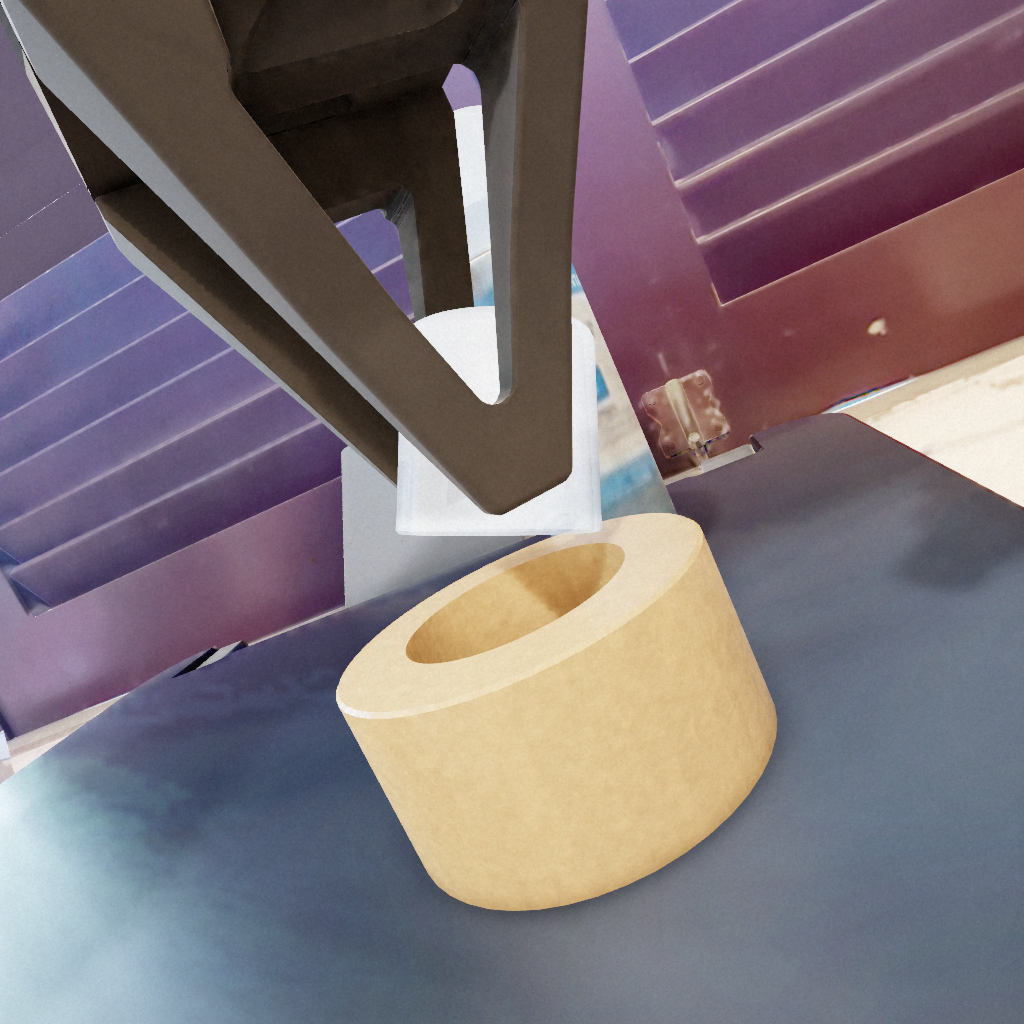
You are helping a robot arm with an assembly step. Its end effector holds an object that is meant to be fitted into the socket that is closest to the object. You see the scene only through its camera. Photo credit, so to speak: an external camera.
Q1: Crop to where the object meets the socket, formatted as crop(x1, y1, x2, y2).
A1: crop(310, 240, 750, 680)
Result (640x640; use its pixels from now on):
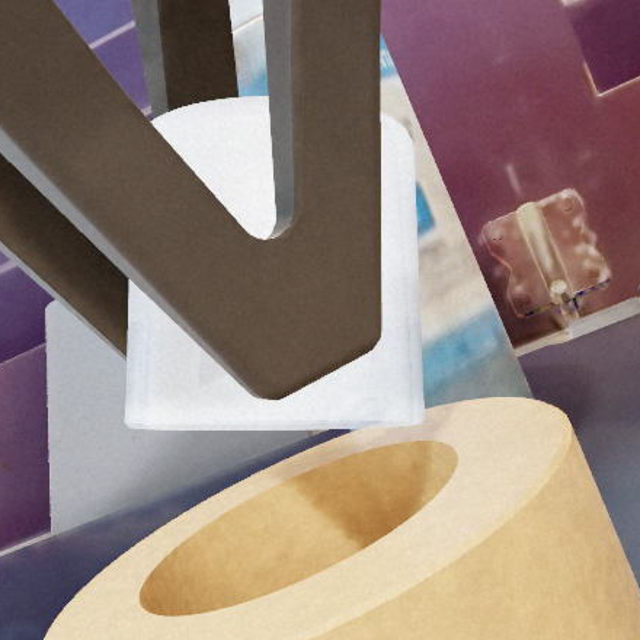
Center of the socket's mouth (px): (296, 520)
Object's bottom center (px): (275, 424)
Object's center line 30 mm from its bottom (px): (272, 172)
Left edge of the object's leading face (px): (125, 426)
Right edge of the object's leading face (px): (423, 422)
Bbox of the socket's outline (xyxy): [140, 440, 457, 616]
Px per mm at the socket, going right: 8.8
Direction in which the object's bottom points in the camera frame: [0.01, 1.00, 0.01]
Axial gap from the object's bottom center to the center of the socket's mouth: 9.8 mm
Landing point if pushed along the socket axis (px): (309, 496)
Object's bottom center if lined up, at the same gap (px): (260, 443)
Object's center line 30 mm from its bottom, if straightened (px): (166, 191)
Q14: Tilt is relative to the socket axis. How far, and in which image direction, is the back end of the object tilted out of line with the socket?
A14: 24.5° to the right
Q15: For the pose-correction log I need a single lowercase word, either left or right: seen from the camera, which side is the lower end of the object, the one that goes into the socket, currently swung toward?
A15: left
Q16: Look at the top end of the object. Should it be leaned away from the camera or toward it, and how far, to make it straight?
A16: Toward the camera, 8.0 degrees
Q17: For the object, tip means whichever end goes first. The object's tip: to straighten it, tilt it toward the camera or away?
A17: Away, by 8.0°.
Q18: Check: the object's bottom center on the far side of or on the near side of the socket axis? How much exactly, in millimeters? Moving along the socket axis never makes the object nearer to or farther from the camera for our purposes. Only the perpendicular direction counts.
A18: Far side, 6.9 mm
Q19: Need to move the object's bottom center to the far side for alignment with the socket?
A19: No
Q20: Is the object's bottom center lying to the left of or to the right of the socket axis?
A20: Right
